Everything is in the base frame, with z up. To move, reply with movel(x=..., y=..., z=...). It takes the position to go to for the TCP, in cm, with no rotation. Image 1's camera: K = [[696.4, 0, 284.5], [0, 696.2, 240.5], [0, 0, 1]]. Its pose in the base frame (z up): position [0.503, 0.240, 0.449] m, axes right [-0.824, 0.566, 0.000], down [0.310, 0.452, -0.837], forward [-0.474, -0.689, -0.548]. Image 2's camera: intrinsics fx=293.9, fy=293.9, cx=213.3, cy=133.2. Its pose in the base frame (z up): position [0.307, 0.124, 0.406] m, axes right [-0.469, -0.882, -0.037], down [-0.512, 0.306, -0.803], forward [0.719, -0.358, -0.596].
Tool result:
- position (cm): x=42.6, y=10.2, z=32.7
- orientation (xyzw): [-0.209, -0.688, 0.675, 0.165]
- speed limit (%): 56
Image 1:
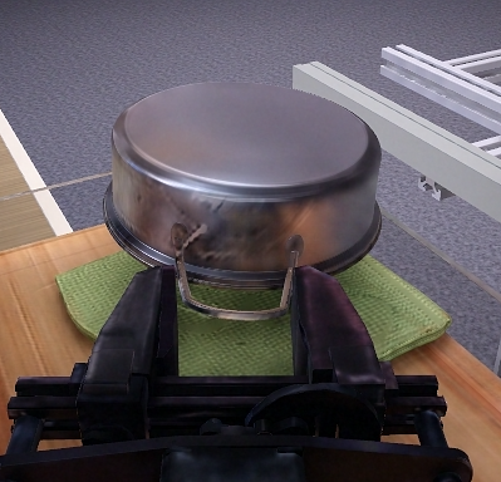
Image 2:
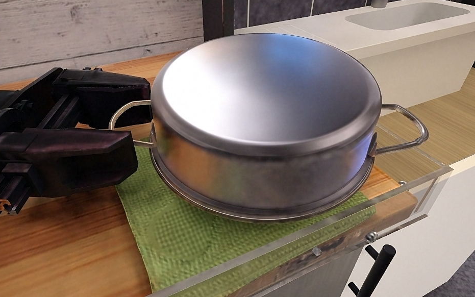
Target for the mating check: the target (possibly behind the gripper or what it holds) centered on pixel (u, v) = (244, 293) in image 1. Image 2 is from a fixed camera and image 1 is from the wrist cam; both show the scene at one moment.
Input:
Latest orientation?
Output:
[-0.209, -0.688, 0.675, 0.165]

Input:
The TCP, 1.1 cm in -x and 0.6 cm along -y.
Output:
movel(x=41.5, y=9.6, z=32.7)
